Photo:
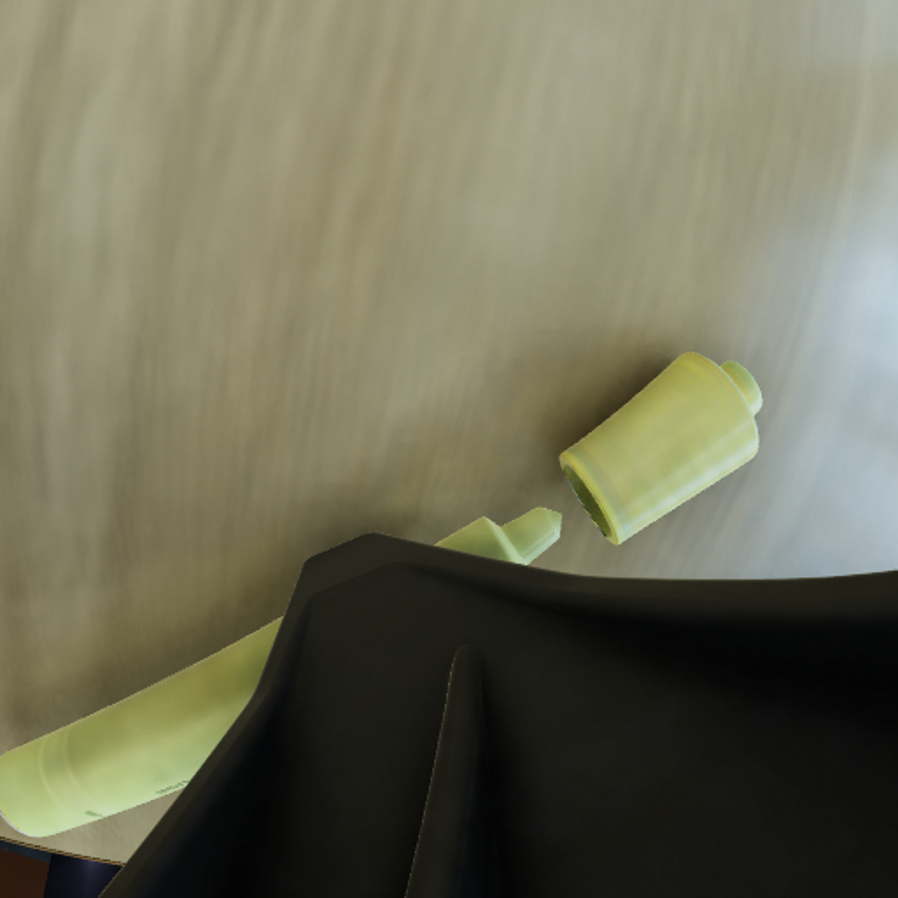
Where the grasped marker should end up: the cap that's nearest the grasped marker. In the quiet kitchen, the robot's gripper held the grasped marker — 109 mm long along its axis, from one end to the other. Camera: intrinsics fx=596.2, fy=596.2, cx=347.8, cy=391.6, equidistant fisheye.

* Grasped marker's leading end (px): [561, 513]
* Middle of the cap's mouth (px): [587, 500]
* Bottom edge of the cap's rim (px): [611, 537]
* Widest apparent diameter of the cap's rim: 88 px
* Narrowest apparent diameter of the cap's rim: 12 px
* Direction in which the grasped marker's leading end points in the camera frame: [0.83, -0.56, -0.08]
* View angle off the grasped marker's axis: 84 degrees
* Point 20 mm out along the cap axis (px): [469, 576]
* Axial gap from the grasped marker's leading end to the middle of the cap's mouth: 4.5 mm
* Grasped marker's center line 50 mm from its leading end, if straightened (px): [261, 684]
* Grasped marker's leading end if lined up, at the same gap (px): [561, 518]
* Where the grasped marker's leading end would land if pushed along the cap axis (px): [588, 495]
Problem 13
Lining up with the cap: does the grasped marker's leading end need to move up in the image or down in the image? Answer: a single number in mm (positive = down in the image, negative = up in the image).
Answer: 0.5
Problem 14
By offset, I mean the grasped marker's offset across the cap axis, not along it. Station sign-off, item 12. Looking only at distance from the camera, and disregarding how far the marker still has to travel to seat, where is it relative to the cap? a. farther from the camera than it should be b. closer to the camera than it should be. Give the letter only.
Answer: b
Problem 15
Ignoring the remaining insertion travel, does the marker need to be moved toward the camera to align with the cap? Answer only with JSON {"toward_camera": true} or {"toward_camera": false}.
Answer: {"toward_camera": false}
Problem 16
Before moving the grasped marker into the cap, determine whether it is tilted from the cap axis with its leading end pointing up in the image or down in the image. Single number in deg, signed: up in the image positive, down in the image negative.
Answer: 1
